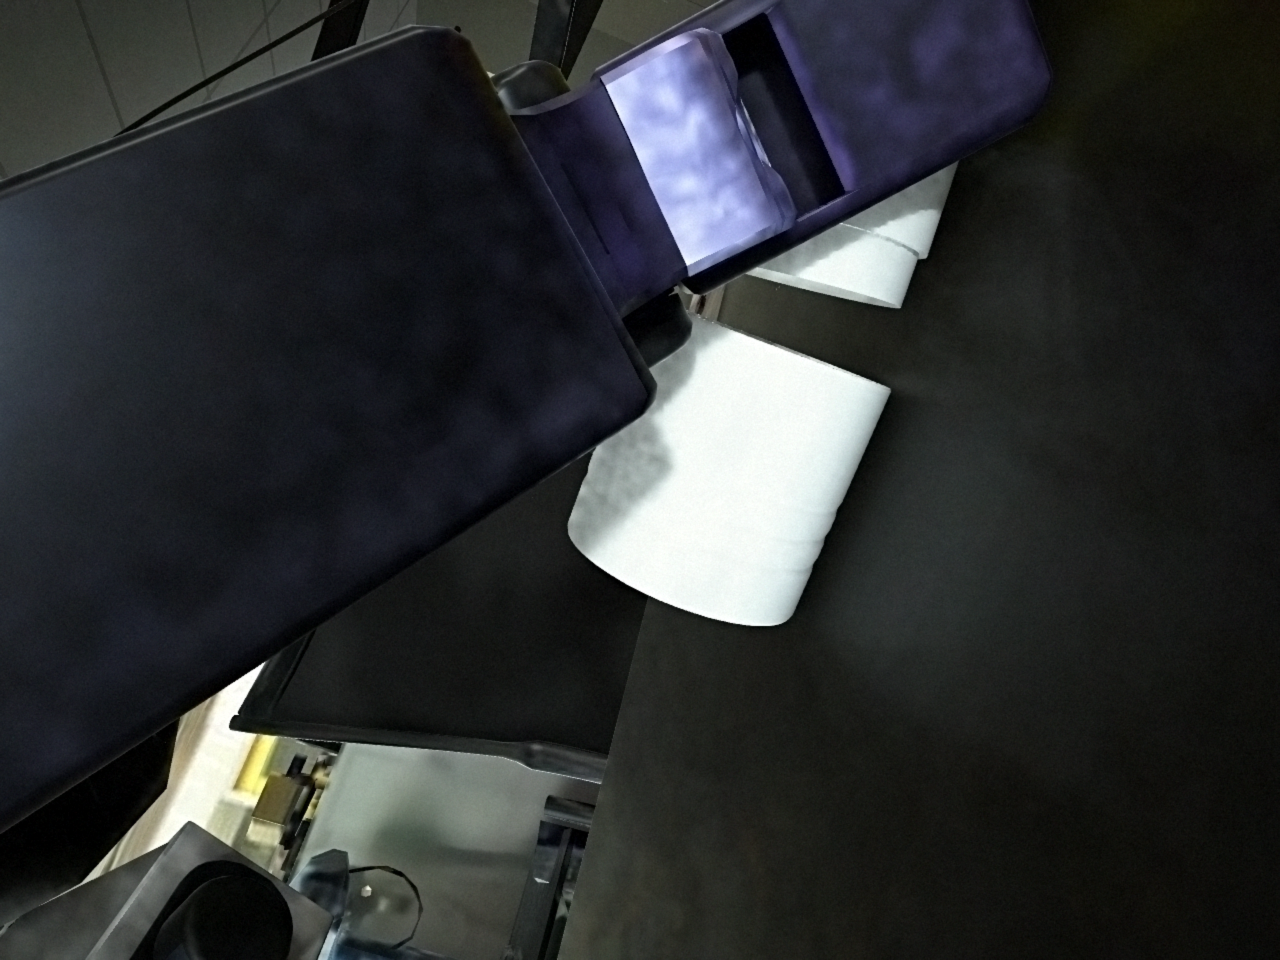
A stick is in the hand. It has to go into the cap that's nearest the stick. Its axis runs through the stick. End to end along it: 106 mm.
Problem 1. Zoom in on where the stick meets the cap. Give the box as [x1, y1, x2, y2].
[560, 50, 1010, 500]
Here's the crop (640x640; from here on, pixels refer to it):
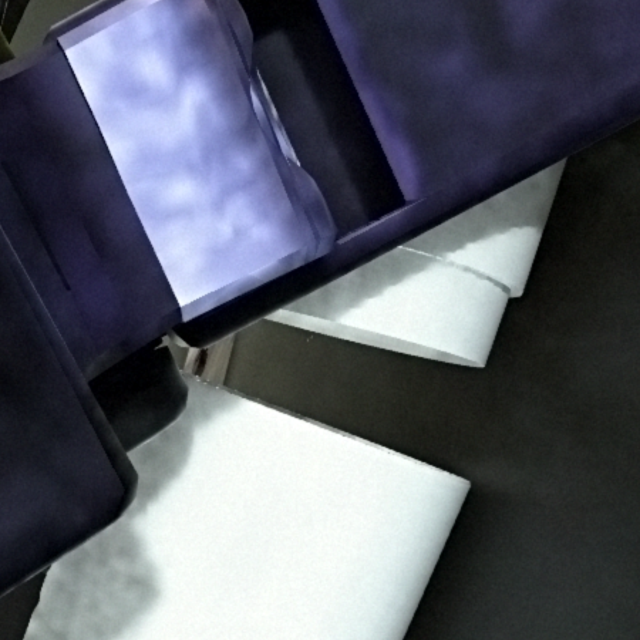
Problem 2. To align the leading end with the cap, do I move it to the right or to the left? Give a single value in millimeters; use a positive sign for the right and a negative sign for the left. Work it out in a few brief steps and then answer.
Leading end at (333, 336), cap at (297, 415)
Gap along the axis ≈ 7.0 mm
Pushed straight in, it lands at (301, 417)
Its miss has a component of 4.4 px to the right
Scale that way ≈ 12.07 px/mm
Offset = 4.4 / 12.07 = 0.4 mm
Final answer: -0.4
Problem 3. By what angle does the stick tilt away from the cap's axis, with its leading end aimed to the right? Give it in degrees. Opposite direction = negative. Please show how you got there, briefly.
Leading end at (333, 336)
10 mm back along its center line: (368, 212)
If it were straight, that would be at (381, 216)
The difference has a component of 13.6 px to the left
At about 12.53 px/mm, that's 13.6 / 12.53 = 1.1 mm
Its rear end leans asin(1.1 / 10) = 6° that way, so its leading end points to the right
Final answer: 6
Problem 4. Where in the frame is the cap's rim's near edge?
(295, 418)
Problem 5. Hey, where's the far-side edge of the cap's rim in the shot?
(298, 414)
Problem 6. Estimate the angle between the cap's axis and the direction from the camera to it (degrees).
89 deg
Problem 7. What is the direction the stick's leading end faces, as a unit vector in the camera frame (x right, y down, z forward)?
[-0.24, 0.95, 0.22]
